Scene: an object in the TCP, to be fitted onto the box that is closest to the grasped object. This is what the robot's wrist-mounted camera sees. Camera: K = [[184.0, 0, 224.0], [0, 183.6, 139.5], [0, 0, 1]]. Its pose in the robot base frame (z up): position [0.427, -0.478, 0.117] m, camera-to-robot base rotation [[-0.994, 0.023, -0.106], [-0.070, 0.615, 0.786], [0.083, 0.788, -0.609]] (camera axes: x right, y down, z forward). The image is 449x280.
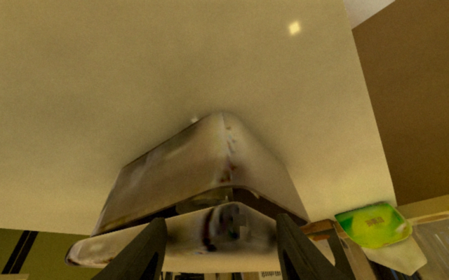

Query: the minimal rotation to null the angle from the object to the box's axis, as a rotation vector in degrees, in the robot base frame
[0, -5, 0]

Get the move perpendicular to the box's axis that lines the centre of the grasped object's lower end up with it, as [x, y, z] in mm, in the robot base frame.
[0.0, 3.6, 0.0]

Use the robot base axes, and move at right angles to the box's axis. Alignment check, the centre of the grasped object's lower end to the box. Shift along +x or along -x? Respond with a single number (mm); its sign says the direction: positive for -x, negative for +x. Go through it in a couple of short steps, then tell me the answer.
Move right ≈ 0.0 mm, along [-1.00, -0.01, 0.00]
Move farther from the camera ≈ 3.6 mm, along [-0.01, 1.00, 0.00]
x: 0.0 × -1.0 + 3.6 × -0.01 = 0.0 mm
So: 0.0

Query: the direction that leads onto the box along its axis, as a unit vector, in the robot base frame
[0.00, 0.00, -1.00]

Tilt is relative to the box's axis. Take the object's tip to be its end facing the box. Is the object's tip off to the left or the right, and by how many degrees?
The right, 5°

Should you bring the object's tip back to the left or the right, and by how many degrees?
The left, 5°

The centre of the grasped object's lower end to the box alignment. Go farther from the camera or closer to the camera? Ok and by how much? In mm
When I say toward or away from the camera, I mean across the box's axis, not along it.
Unclear from this view: probably between 1.0 mm farther and 22.0 mm farther. I'd look again from closer, or from another side.

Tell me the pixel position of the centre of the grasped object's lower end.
x=209, y=243

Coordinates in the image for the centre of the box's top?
x=209, y=231

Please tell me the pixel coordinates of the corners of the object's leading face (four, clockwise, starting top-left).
x=75, y=240, x=237, y=198, x=328, y=246, x=201, y=257

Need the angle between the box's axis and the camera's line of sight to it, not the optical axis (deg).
78 deg

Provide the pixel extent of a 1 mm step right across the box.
0.9

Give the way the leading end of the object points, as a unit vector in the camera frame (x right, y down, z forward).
[0.00, -0.79, 0.62]

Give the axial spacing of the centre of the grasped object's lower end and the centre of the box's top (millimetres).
12.4 mm

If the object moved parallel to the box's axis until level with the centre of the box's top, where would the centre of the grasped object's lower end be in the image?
x=209, y=230

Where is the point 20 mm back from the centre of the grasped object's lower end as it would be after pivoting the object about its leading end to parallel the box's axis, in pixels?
x=210, y=266
